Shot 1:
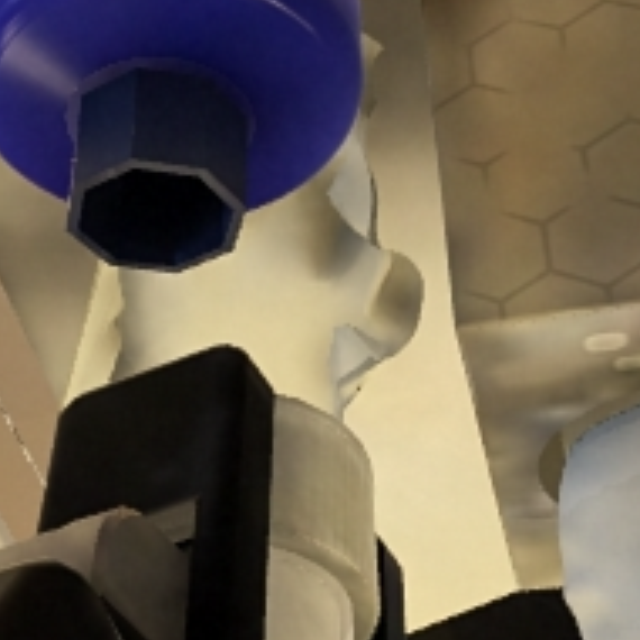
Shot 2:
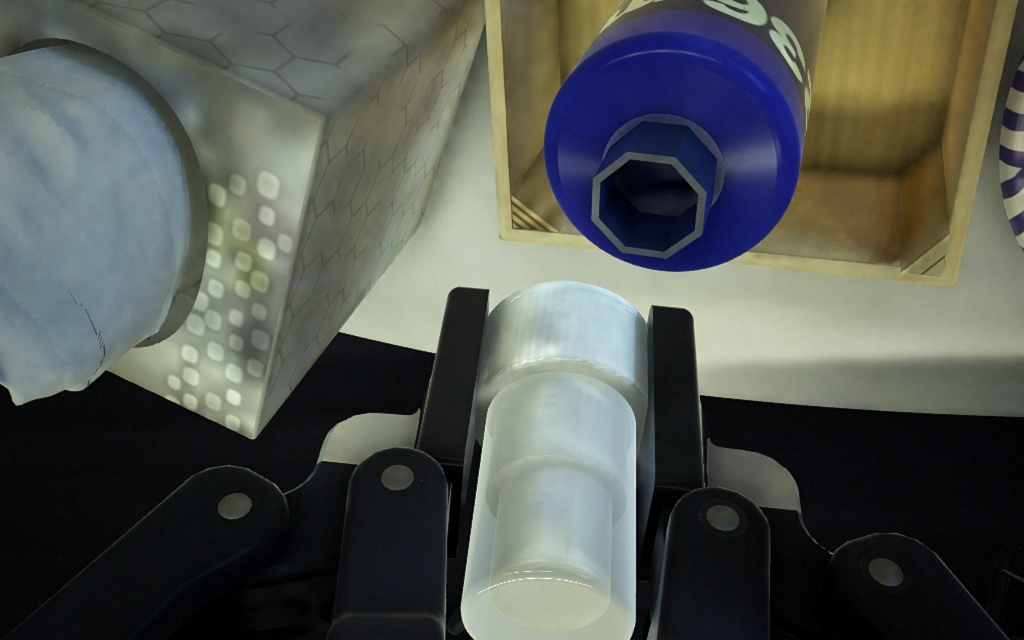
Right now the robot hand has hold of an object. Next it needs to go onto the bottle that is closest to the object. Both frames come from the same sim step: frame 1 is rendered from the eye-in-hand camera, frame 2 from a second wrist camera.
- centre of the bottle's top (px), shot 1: [155, 220]
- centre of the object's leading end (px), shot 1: [241, 481]
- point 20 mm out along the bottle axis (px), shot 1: [147, 361]
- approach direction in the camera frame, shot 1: [0.03, -0.83, 0.56]
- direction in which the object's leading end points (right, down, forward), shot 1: [0.06, -0.67, 0.74]
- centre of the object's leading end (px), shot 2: [566, 347]
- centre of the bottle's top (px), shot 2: [647, 206]
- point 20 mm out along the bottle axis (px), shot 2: [624, 260]
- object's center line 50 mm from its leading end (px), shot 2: [547, 618]
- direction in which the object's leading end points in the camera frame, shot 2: [0.09, -0.65, 0.75]
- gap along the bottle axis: 34.9 mm
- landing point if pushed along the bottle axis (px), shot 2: [612, 243]
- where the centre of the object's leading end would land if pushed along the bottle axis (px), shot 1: [243, 220]

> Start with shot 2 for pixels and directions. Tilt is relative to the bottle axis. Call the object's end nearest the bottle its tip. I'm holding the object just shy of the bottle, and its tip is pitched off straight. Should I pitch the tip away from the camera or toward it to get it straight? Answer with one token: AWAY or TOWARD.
AWAY

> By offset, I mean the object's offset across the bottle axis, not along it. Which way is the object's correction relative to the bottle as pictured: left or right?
Right

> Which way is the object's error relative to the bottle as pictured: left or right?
Left

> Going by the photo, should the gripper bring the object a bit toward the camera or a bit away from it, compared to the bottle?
A bit toward the camera, 10.1 mm.

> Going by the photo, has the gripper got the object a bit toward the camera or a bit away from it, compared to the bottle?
A bit away from the camera, 10.1 mm.

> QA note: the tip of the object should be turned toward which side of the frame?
Right
